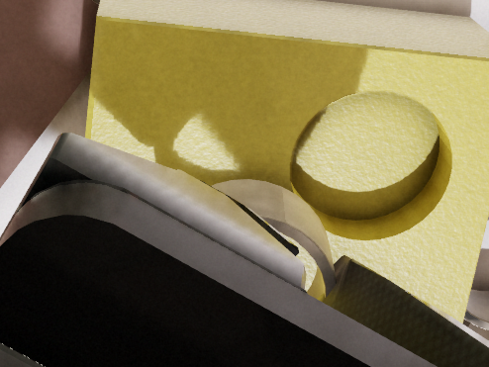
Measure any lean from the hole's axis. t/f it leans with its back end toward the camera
true
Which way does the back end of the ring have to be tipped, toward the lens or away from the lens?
Away from the lens
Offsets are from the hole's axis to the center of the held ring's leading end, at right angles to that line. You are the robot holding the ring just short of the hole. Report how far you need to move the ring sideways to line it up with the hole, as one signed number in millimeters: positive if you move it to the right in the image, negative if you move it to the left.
+23.0 mm
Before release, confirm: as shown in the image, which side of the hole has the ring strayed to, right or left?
Left
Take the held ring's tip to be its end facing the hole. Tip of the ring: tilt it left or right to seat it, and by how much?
Left by 4°
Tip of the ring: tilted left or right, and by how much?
Right by 4°
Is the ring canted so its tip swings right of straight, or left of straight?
Right
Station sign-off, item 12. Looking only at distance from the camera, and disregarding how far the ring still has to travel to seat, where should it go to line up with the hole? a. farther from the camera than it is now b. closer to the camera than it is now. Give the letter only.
b
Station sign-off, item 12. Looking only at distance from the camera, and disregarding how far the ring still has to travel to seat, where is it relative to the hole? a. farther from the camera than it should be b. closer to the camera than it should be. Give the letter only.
a
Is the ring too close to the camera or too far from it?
Too far
